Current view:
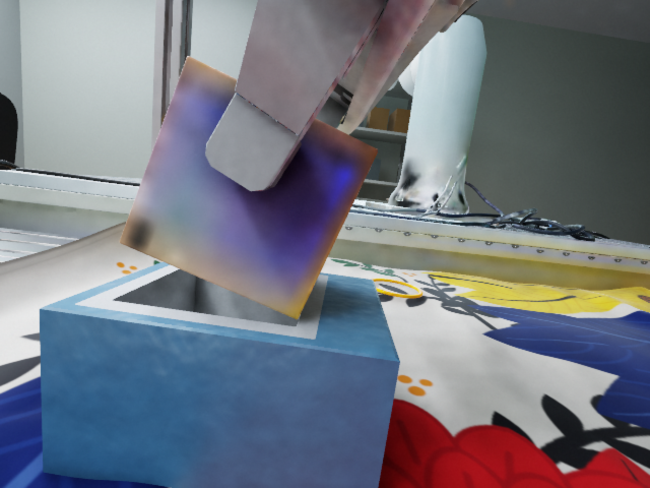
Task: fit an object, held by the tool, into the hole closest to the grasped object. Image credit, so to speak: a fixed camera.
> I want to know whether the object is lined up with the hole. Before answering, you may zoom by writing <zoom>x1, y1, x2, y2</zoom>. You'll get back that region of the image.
<zoom>20, 70, 380, 430</zoom>
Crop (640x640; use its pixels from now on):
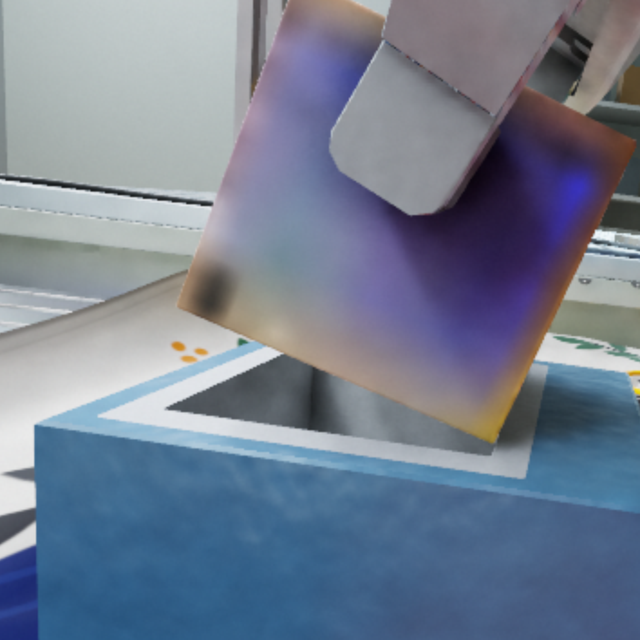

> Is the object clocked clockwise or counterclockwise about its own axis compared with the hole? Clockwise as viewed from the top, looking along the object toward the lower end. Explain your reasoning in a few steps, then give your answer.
Across its lower end, its midline runs from (257, 284) to (502, 393)
Matched to the hole, that would run from (262, 283) to (501, 396)
So it's rolled about 5° counterclockwise
So: Counterclockwise

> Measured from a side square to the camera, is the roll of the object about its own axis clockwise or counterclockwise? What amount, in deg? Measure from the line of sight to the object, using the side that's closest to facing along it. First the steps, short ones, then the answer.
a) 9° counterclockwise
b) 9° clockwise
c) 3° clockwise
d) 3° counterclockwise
Across its lower end, its midline runs from (257, 284) to (502, 393)
Square to the camera, that would run from (248, 288) to (502, 386)
So it's rolled about 9° clockwise
So: b

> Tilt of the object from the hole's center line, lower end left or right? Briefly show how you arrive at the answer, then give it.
Lower end at (382, 340)
20 mm back along its center line: (417, 258)
If it were straight, that would be at (389, 251)
The difference has a component of 28.3 px right
At about 4.73 px/mm, that's 28.3 / 4.73 = 6.0 mm
Its top leans asin(6.0 / 20) = 17° that way, so its lower end points left
So: Left
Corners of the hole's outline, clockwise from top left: (161, 409), (314, 339), (523, 368), (490, 456)
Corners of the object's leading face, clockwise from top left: (173, 307), (309, 270), (508, 359), (493, 445)
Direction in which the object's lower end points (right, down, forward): [-0.42, 0.89, 0.15]
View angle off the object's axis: 72°
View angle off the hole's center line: 72°
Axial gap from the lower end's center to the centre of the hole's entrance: 10.6 mm
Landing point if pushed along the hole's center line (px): (378, 385)
